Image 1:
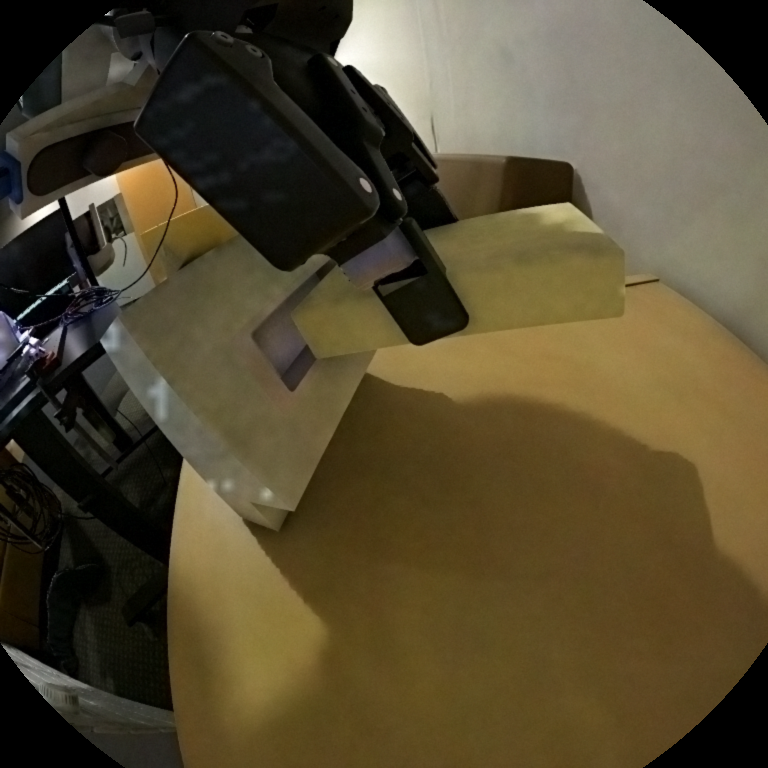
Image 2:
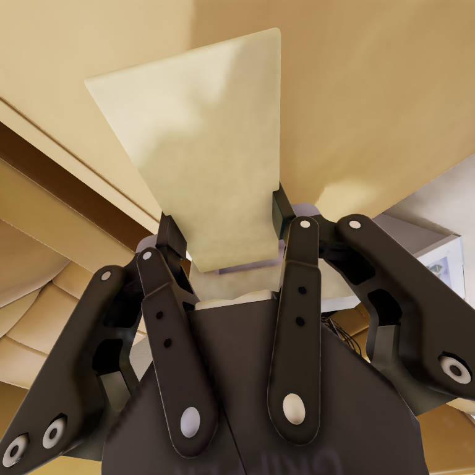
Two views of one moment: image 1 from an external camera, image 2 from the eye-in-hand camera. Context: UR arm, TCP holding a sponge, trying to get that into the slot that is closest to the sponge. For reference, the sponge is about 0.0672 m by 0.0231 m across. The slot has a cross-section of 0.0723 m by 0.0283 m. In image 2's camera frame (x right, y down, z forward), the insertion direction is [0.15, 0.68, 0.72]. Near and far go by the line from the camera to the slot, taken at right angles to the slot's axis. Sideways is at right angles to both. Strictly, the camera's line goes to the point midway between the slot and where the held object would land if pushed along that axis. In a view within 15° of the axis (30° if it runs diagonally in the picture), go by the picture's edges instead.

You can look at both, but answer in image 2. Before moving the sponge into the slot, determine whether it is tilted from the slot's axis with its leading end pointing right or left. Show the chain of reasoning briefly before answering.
Leading end at (237, 255)
50 mm back along its center line: (224, 207)
If it were straight, that would be at (226, 209)
The difference has a component of 2.0 px left
At about 1.52 px/mm, that's 2.0 / 1.52 = 1.3 mm
Its back end leans asin(1.3 / 50) = 1° that way, so its leading end points right
Answer: right

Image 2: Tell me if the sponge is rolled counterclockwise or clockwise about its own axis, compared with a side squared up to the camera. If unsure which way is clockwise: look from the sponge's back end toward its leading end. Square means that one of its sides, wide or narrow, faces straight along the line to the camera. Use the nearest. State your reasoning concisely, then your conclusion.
Across its leading end, its midline runs from (201, 263) to (274, 248)
Square to the camera, that would run from (200, 265) to (273, 245)
So it's rolled about 6° clockwise
Answer: clockwise

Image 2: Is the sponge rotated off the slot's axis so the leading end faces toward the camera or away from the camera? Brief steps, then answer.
If it were straight, the sponge would be seen about 37° from end-on
It's seen about 41° from end-on
Its back end leans 41 - 37 = 4° away from the camera, so its leading end points toward the camera
Answer: toward

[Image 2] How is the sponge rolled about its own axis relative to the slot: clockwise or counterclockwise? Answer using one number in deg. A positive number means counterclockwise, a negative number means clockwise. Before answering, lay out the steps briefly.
Across its leading end, its midline runs from (201, 263) to (274, 248)
Matched to the slot, that would run from (201, 262) to (274, 248)
So it's rolled about 1° counterclockwise
Answer: 1
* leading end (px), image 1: (334, 297)
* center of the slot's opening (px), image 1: (315, 313)
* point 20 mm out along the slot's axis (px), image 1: (352, 301)
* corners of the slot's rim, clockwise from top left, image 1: (249, 334), (335, 255), (359, 301), (292, 394)
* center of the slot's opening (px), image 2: (254, 254)
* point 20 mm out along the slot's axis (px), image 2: (253, 239)
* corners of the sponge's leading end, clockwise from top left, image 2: (201, 253), (271, 239), (278, 258), (200, 273)
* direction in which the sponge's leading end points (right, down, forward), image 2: [0.18, 0.72, 0.67]
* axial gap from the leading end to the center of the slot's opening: 2.0 mm
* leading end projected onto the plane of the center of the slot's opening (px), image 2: (237, 256)
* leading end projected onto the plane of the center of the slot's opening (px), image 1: (330, 298)

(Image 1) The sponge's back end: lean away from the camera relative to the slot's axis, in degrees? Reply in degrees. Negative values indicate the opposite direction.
3

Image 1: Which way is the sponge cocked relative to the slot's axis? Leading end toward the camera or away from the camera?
toward
